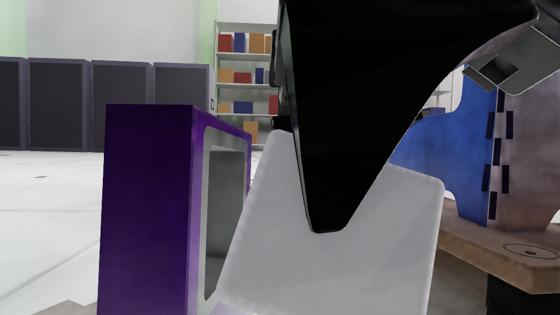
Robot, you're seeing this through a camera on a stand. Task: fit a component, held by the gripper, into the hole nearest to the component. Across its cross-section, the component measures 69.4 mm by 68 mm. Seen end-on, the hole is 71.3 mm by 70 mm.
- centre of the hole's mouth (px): [228, 212]
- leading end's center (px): [246, 215]
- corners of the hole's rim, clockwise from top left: [209, 144], [244, 151], [241, 257], [203, 304]
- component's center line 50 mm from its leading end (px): [348, 248]
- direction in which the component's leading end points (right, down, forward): [-0.95, -0.30, 0.03]
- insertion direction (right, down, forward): [-0.99, -0.03, 0.11]
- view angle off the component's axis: 86 degrees
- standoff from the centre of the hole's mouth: 15 mm
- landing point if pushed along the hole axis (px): [215, 213]
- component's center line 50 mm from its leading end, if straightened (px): [355, 220]

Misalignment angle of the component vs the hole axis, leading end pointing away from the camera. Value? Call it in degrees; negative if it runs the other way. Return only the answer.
-7

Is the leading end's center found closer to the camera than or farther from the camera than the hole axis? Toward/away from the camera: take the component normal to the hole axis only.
closer

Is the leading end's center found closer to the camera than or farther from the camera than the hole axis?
closer

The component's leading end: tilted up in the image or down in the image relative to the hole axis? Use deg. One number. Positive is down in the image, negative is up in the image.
-15

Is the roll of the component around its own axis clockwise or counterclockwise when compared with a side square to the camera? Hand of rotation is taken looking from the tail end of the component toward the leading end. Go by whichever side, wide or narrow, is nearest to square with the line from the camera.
clockwise

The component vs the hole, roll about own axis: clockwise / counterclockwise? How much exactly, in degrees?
clockwise, 17 degrees

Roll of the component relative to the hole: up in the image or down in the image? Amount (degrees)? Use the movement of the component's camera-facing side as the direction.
up, 17 degrees
